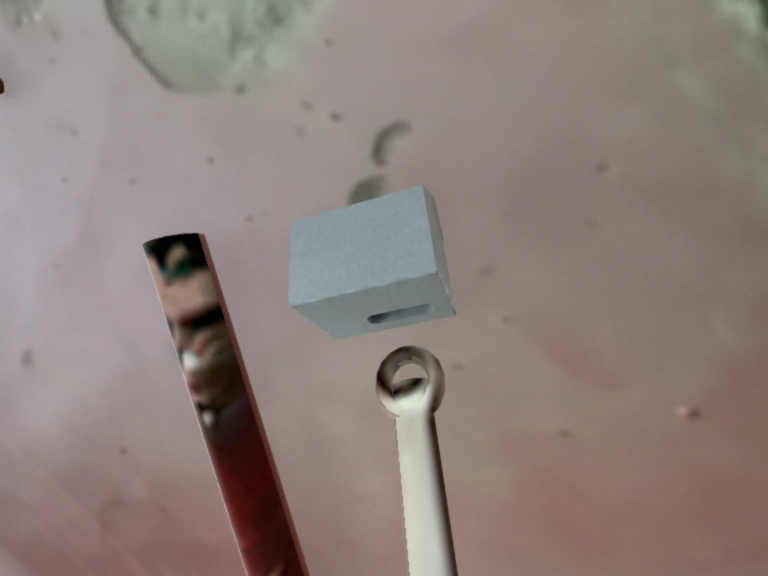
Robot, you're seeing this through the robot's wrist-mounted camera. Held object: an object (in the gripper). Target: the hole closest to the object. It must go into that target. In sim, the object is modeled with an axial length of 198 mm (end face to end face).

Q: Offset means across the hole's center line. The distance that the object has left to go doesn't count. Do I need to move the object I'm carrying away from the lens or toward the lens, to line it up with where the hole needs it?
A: I need to move it away from the lens.
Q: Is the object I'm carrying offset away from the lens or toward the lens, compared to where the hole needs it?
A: It's offset toward the lens.
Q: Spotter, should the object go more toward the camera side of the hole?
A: No
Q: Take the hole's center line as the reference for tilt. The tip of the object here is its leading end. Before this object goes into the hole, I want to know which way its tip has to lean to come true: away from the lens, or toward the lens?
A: Toward the lens
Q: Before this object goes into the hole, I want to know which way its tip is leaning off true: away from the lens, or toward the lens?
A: Away from the lens
